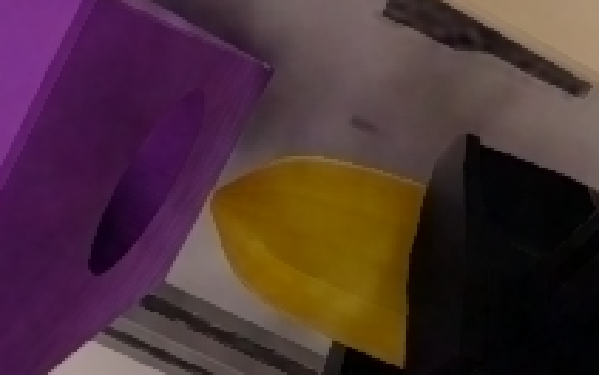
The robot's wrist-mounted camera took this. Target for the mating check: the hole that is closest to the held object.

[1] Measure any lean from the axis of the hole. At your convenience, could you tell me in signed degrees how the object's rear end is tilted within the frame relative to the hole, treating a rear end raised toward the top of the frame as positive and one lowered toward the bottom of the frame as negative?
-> +7°
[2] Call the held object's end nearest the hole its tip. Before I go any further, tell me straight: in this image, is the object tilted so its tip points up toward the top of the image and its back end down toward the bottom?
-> No
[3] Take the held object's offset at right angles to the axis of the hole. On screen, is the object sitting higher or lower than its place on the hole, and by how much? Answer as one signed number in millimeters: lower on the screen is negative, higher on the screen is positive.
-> +2.0 mm
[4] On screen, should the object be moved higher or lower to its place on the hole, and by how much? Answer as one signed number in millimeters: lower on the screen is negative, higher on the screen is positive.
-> -2.0 mm
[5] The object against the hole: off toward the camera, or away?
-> toward the camera
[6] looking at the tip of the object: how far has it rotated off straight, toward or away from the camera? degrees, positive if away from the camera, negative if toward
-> -10°
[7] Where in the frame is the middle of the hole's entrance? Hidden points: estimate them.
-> (151, 181)
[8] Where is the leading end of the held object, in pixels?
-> (211, 198)
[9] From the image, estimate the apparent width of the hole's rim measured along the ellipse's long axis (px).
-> 213 px
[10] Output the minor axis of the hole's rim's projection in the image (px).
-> 49 px
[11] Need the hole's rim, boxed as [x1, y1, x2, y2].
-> [88, 89, 205, 275]
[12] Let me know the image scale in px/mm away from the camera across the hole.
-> 1.4
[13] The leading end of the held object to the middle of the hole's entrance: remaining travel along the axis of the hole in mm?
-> 10.2 mm
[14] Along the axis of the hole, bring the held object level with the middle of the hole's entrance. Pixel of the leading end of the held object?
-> (153, 168)
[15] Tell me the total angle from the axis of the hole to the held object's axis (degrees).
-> 13°
